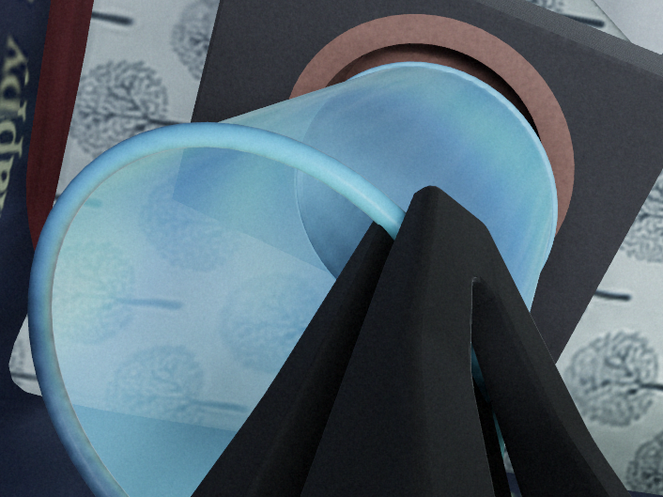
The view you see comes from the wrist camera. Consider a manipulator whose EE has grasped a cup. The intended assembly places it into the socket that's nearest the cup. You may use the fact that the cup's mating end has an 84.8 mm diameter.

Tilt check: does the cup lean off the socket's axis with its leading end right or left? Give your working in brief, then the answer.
Leading end at (418, 197)
50 mm back along its center line: (351, 266)
If it were straight, that would be at (367, 284)
The difference has a component of 15.5 px left
At about 4.06 px/mm, that's 15.5 / 4.06 = 3.8 mm
Its rear end leans asin(3.8 / 50) = 4° that way, so its leading end points right
So: Right
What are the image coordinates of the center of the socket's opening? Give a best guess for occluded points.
(420, 164)
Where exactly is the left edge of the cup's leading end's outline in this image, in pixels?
(296, 181)
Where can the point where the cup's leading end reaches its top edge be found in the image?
(422, 61)
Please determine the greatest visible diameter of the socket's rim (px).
245 px
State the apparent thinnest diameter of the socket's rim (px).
221 px
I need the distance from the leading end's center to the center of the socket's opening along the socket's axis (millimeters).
29.7 mm
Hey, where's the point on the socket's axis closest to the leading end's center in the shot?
(397, 198)
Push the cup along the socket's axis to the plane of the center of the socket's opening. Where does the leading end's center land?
(439, 162)
